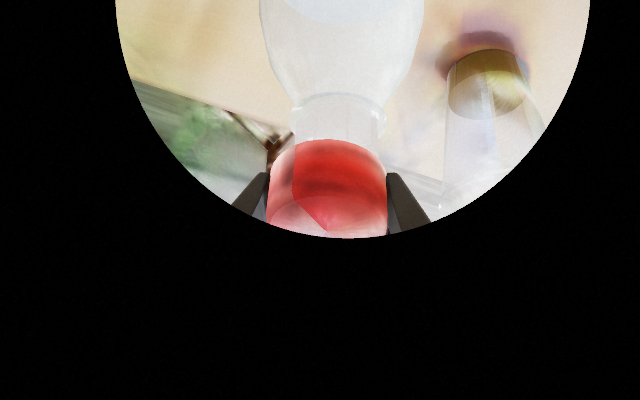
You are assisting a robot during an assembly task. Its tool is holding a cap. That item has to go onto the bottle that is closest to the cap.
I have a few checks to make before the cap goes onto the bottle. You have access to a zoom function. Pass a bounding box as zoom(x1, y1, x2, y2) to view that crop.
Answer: zoom(140, 0, 450, 310)
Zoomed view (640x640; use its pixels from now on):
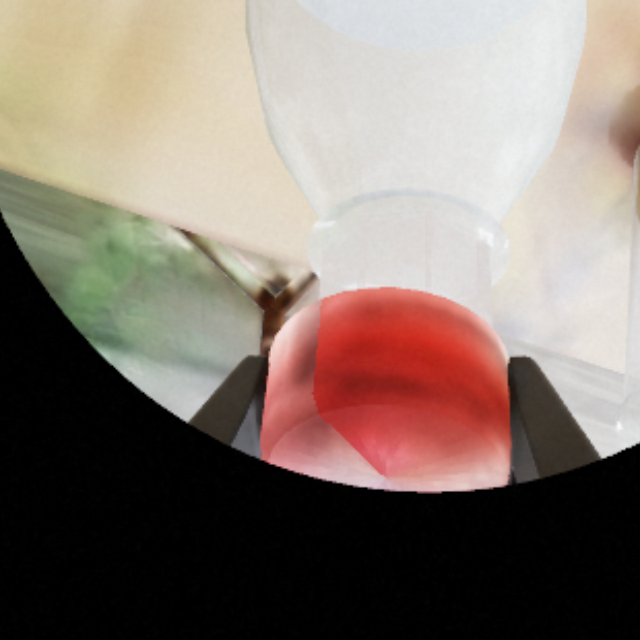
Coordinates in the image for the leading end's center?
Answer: (389, 372)
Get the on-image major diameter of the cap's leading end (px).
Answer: 240 px
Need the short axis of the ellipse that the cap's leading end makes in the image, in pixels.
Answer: 156 px
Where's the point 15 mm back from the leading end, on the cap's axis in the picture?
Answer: (387, 464)
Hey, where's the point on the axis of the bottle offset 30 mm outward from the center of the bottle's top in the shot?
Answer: (401, 520)
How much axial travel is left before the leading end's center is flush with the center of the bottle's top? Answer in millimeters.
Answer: 14 mm
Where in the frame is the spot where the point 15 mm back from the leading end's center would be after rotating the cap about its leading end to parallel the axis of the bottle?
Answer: (386, 474)
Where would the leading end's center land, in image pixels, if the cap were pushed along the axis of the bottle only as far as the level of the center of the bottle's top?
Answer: (392, 284)
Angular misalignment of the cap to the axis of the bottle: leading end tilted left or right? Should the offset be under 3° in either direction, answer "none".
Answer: none
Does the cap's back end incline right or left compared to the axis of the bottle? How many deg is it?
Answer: Right, 0.3°
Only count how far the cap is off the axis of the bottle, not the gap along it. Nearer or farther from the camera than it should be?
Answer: nearer
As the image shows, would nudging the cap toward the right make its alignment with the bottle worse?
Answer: No
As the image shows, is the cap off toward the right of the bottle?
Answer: No
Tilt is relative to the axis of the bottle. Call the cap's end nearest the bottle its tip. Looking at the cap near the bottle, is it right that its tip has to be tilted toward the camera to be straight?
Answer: Yes
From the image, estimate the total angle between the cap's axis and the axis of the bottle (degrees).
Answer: 10.2°
